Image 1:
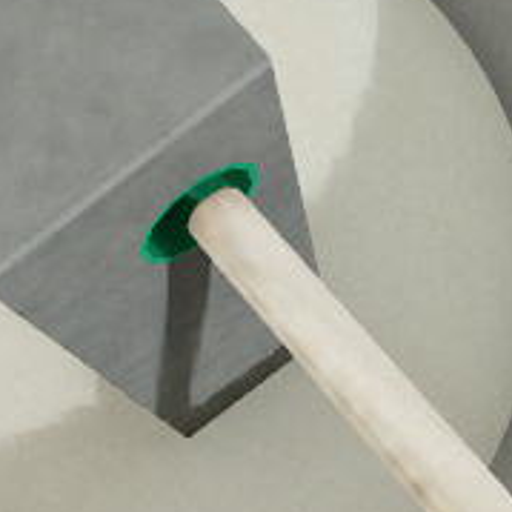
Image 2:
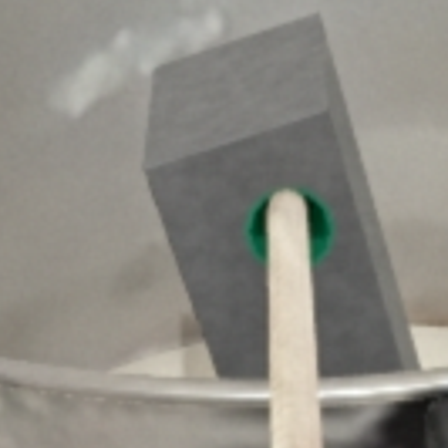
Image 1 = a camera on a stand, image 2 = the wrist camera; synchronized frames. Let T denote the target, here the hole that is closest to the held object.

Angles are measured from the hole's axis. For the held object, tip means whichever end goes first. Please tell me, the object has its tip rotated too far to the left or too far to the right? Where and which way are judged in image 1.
Too far to the left.
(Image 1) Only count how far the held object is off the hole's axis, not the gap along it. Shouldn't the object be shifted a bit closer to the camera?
No
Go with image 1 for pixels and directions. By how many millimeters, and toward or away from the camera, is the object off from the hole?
3.8 mm toward the camera.
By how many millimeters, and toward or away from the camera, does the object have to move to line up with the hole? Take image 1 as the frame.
3.8 mm away from the camera.
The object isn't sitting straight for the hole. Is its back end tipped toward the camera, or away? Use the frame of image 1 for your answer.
Toward
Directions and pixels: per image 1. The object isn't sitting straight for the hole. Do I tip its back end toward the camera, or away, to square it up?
Away
